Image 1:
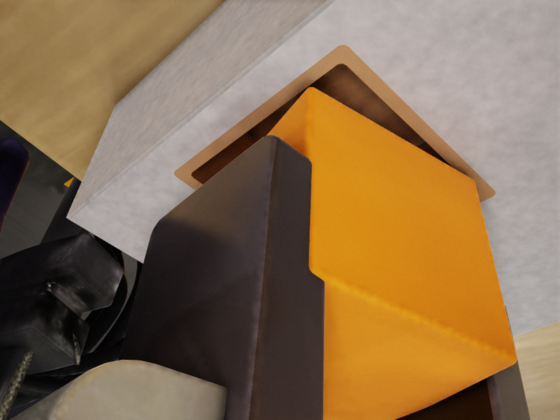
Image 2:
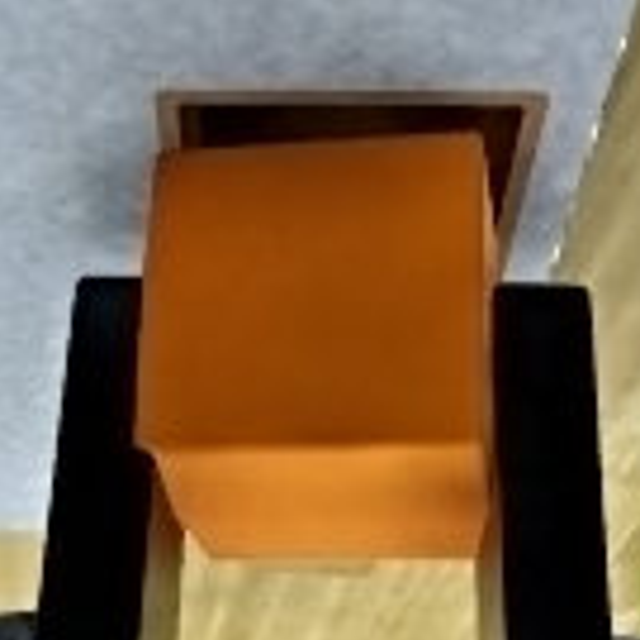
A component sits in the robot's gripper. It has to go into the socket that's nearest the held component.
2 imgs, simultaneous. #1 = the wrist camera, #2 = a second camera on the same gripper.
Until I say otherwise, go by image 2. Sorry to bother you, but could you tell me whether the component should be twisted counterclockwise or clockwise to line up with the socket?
Clockwise
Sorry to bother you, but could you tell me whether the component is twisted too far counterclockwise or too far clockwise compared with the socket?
Counterclockwise
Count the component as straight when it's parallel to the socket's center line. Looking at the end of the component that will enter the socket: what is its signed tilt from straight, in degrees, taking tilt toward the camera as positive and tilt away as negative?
2.7°
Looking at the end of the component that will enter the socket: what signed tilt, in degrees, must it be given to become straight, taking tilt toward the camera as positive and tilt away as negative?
-2.7°
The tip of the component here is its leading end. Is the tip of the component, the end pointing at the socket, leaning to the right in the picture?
Yes
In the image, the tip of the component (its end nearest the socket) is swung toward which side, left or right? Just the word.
right
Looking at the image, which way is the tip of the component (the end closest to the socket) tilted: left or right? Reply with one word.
right
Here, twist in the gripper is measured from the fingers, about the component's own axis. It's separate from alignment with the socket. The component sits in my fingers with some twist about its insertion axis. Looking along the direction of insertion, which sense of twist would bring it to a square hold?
Clockwise
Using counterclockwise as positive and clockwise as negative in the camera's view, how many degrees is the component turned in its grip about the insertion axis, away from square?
+9.2°
